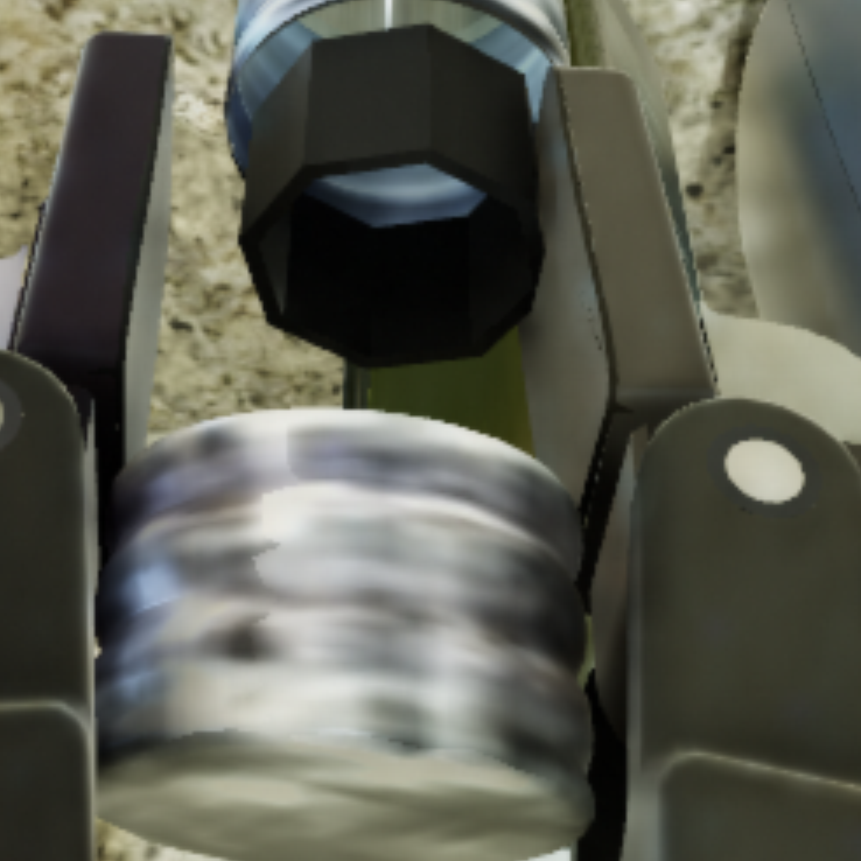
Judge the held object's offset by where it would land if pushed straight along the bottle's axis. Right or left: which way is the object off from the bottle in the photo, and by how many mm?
Left, 3.3 mm
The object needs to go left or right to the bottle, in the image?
Right
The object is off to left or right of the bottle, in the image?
Left
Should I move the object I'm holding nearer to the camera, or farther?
I should move it farther.
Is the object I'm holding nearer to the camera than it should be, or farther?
It's nearer than it should be.
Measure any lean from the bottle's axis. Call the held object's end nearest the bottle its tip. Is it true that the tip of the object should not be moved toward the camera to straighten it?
Yes
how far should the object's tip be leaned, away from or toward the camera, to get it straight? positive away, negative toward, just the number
+13°
